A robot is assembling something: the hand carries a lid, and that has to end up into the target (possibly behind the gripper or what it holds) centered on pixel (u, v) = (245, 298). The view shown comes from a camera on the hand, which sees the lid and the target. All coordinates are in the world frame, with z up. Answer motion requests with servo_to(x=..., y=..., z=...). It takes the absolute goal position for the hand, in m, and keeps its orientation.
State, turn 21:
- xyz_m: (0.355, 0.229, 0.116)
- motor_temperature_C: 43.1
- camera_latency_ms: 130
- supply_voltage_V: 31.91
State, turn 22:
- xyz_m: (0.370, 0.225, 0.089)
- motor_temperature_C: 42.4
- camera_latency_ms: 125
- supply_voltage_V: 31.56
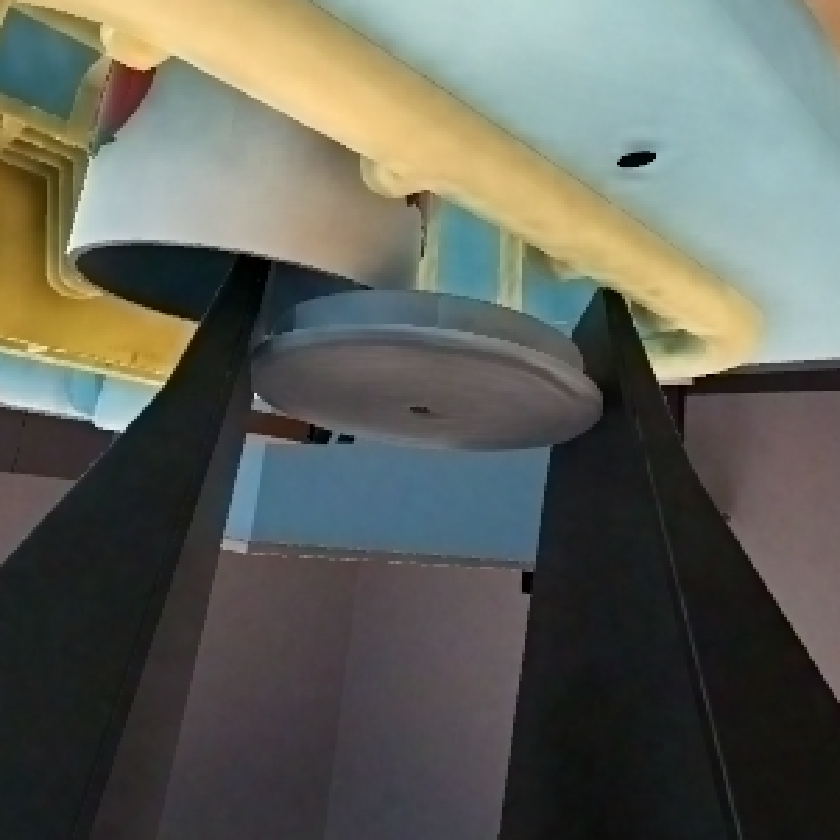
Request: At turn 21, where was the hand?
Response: (0.355, 0.229, 0.116)
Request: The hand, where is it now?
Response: (0.370, 0.225, 0.089)
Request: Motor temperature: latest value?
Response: 42.4 C
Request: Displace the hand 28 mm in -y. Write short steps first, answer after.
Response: Now at (0.370, 0.225, 0.089)
Move by (0.000, -0.028, 0.000)
x: 0.370 + 0.000 = 0.370
y: 0.225 - 0.028 = 0.197
z: 0.089 + 0.000 = 0.089
Answer: servo_to(x=0.370, y=0.197, z=0.089)
